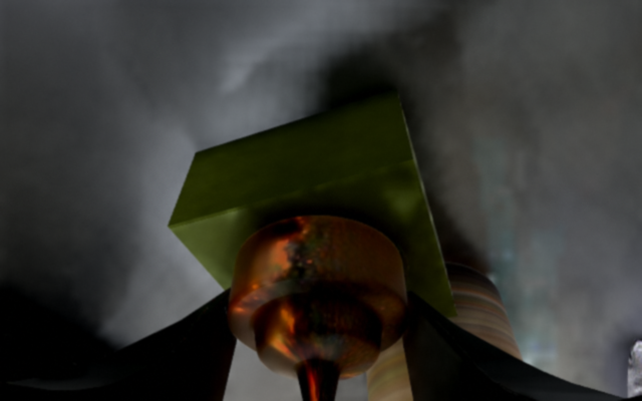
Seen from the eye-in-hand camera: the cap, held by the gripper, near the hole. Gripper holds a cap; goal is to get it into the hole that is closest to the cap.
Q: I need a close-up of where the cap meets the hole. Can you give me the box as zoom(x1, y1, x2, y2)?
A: zoom(170, 81, 490, 401)
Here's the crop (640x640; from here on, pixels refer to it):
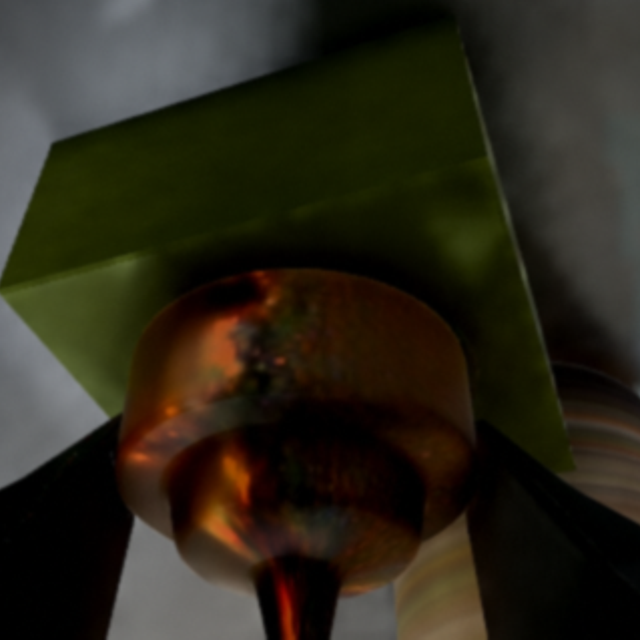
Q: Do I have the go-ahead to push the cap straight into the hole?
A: No. Tilt the cap's back end 2° toward the camera, pivoting on its leading end. Shift the cap 2.7 mm right and 6.0 mm away from the camera. Then guide it straight in.
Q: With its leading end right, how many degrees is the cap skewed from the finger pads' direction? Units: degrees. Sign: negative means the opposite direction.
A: -1
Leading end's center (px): [298, 379]
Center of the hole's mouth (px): [314, 387]
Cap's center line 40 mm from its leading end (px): [294, 615]
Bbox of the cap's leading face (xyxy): [131, 266, 466, 464]
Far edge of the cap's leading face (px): [298, 465]
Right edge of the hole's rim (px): [477, 389]
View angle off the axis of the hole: 53°
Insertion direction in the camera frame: [0.01, -0.68, 0.73]
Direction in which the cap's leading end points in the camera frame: [0.01, -0.71, 0.71]
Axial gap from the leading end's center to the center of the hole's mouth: 2.9 mm
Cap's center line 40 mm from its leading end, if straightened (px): [293, 611]
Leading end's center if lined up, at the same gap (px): [314, 400]
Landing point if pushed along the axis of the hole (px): [298, 366]
